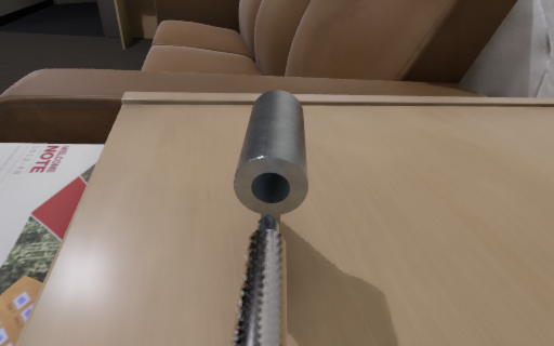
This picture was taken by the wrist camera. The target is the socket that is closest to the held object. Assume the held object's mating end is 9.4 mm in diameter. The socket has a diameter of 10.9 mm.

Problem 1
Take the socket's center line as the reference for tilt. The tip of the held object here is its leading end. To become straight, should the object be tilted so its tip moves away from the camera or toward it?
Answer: It should be tilted so its tip moves toward the camera.
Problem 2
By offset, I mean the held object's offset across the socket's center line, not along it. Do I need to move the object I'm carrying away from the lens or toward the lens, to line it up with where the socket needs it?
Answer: I need to move it toward the lens.
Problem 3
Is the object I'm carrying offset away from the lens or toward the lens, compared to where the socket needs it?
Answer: It's offset away from the lens.
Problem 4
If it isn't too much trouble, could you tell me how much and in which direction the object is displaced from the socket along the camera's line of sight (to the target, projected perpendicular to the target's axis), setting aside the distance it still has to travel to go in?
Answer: 5 mm away from the camera
